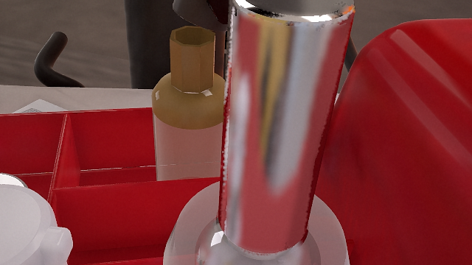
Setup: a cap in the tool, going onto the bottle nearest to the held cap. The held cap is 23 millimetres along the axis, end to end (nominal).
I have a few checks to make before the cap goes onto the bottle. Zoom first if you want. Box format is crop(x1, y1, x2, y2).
crop(150, 0, 250, 100)
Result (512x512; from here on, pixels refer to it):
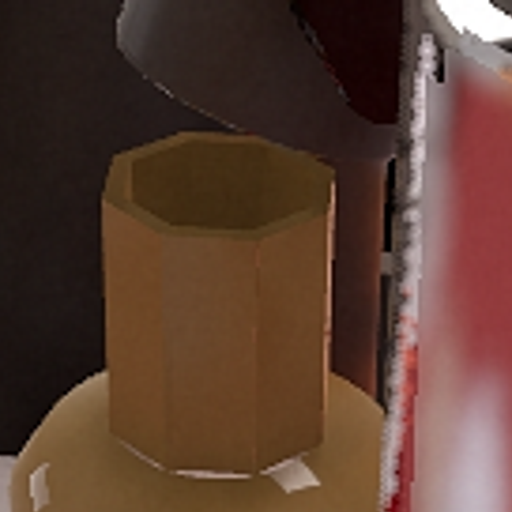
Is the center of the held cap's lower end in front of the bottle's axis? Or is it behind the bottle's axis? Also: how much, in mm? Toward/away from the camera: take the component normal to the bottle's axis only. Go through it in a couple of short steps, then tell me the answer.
Bottom at (258, 98), bottle at (218, 183)
Gap along the axis ≈ 6.7 mm
Pushed straight on, it lands at (257, 183)
Its miss has a component of 1.6 px away from the viewer
Scale that way ≈ 6.37 px/mm
Offset = 1.6 / 6.37 = 0.3 mm
So: 0.3 mm behind
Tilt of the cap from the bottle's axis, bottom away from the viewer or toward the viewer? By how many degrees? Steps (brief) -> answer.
If it were straight, the cap would be seen about 65° from end-on
It's seen about 75° from end-on
Its back end leans 75 - 65 = 10° away from the viewer, so its bottom points toward the viewer
So: 10° toward
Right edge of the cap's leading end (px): (401, 152)
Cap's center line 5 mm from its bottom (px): (283, 32)
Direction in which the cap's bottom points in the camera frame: [-0.38, 0.82, 0.43]
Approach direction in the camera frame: [-0.06, 0.78, 0.62]
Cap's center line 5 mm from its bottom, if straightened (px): (259, 31)
